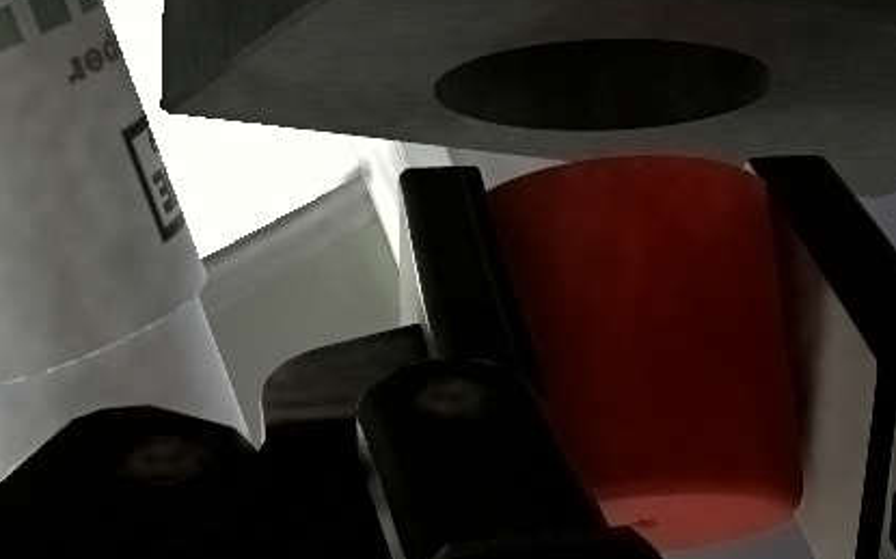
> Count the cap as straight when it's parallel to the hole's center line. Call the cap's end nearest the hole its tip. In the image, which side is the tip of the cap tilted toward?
Left
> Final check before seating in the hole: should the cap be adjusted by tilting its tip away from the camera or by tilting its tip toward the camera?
It should be adjusted by tilting its tip 8° toward the camera.
